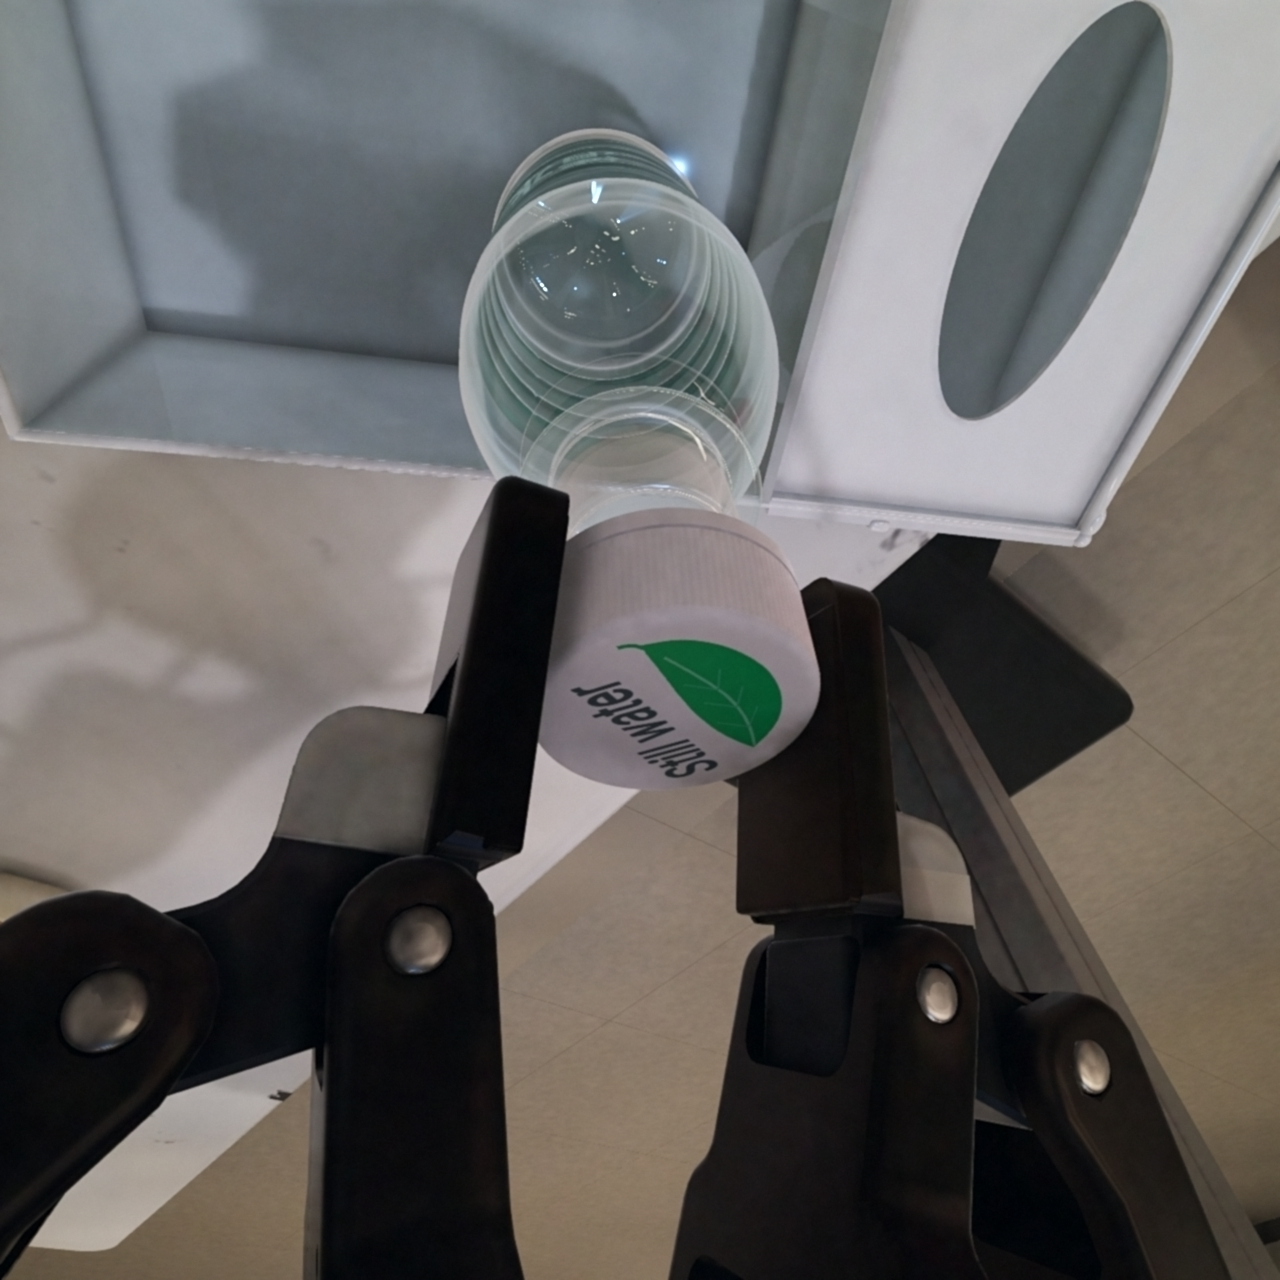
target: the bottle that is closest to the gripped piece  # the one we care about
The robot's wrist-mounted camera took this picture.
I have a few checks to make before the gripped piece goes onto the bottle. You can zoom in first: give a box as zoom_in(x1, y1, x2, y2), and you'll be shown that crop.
zoom_in(450, 390, 920, 860)
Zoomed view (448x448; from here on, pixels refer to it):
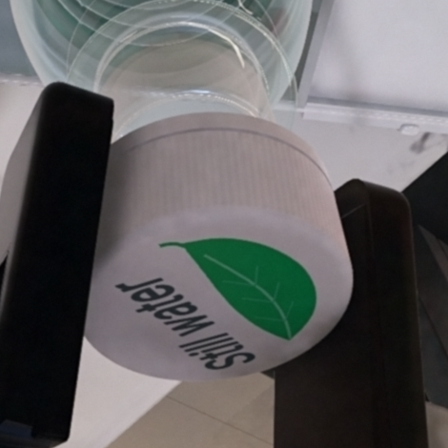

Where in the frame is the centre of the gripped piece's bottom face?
(201, 213)

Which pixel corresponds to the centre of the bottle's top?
(190, 173)

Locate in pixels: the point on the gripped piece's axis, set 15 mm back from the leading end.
(214, 308)

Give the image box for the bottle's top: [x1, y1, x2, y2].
[93, 86, 285, 248]

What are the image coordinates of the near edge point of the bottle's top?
(176, 86)

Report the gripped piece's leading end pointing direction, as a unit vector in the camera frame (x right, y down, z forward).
[-0.08, -0.74, 0.67]

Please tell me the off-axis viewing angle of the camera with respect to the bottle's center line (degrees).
34°

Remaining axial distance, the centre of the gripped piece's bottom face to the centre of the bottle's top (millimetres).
6.8 mm

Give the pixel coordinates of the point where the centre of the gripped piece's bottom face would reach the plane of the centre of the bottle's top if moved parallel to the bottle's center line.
(196, 183)

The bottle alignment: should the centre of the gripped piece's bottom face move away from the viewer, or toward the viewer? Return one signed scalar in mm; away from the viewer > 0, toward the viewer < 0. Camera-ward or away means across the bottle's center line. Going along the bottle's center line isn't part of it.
-1.7

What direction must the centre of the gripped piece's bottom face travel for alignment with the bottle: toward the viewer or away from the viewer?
toward

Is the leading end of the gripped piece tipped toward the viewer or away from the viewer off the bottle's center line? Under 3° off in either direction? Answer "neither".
toward

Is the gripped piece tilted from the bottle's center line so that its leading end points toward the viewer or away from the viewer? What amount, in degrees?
toward, 9°

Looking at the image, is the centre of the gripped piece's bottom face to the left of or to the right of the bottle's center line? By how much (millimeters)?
right, 0.6 mm

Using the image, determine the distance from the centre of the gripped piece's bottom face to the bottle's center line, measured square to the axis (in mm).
1.8 mm
